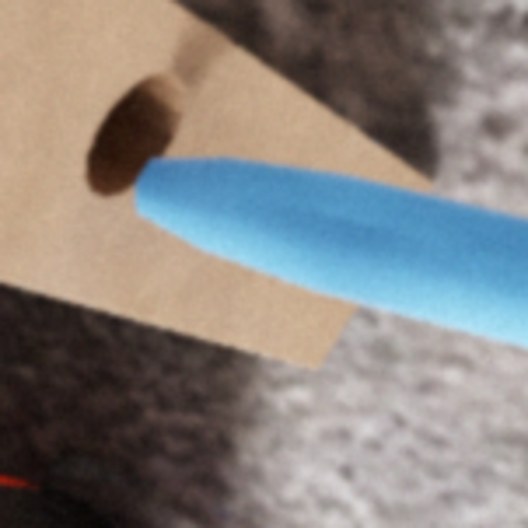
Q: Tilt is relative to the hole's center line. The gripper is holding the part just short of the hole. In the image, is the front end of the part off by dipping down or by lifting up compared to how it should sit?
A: down

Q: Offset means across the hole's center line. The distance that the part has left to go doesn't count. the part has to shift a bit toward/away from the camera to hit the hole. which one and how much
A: toward, 2.1 mm

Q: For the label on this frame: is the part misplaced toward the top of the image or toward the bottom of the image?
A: Bottom

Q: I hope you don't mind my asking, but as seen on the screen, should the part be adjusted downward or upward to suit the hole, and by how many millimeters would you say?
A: Upward, 4.3 mm

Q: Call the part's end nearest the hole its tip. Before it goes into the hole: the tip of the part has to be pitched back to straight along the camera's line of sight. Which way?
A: Away from the lens

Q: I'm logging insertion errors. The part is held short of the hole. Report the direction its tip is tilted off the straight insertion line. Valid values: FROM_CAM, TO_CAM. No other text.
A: TO_CAM
